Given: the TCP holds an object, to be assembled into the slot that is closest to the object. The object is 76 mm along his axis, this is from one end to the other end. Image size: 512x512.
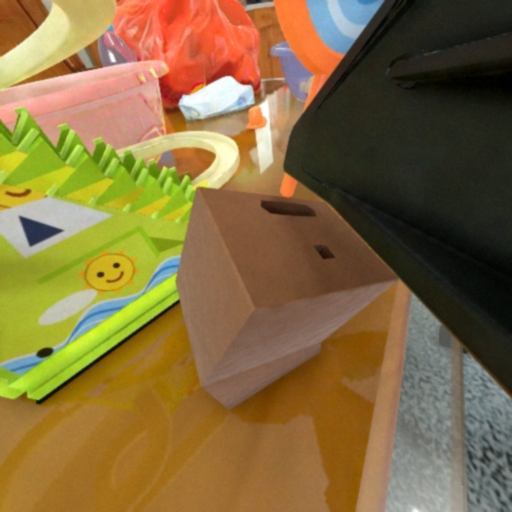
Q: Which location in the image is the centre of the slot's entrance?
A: (290, 208)
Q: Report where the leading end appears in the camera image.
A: (285, 196)
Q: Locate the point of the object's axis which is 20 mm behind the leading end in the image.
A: (305, 132)
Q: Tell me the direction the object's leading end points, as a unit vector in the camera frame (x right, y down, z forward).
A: [-0.21, 0.77, 0.60]
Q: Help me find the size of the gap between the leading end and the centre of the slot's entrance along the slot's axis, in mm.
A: 2.3
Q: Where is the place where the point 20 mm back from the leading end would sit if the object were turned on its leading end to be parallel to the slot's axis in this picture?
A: (316, 137)
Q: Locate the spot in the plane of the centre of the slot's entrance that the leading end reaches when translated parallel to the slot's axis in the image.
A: (282, 201)
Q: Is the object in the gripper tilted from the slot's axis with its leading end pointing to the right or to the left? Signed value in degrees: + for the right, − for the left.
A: 10.2
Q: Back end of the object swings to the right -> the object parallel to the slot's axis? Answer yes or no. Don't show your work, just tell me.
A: yes
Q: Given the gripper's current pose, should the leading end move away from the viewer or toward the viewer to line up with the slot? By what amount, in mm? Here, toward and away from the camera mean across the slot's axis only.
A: 2.1 mm toward
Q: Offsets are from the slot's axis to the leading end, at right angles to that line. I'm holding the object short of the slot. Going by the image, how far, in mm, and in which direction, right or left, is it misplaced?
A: 3.6 mm, left
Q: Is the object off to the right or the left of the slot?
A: It's off to the left.
